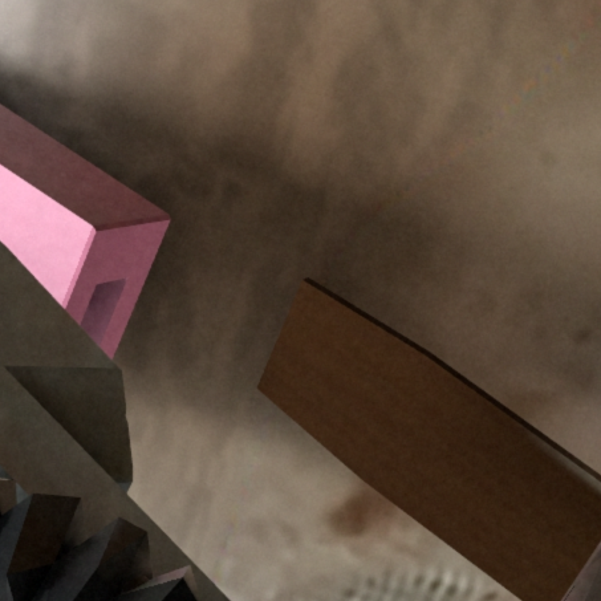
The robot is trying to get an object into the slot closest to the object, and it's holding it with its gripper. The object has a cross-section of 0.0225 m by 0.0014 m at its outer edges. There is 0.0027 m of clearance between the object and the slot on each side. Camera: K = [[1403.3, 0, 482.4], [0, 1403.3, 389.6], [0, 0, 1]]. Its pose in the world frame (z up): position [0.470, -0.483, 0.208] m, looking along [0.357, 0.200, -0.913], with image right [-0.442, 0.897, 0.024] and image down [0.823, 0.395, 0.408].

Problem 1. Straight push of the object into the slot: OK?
Not yet. Tilt the object's rear end 3° up in the image, pivoting on its leading end. Twist it 10° clockwise, as seen from its rear end. Shift the object 19.5 mm down in the image and 4.4 mm toward the camera. Then push it straight in.
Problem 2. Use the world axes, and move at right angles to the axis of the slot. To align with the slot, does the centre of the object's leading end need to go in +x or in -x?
+x
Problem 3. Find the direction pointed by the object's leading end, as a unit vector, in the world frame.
[-0.04, -0.89, -0.45]
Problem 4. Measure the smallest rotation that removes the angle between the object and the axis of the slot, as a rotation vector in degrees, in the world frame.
[-1, -1, 2]
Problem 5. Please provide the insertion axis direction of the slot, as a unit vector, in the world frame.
[0.00, -0.90, -0.43]
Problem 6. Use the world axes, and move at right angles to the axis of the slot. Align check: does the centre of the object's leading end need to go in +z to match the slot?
Yes
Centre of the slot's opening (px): [76, 368]
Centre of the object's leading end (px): [281, 333]
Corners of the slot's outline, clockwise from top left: [96, 284], [127, 277], [58, 445], [26, 457]
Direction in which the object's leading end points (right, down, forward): [-0.79, -0.57, 0.22]
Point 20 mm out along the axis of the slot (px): [191, 447]
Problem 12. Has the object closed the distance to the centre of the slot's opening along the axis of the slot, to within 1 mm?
No
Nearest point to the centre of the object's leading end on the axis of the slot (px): [188, 446]
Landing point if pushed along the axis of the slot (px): [171, 260]
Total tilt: 3°
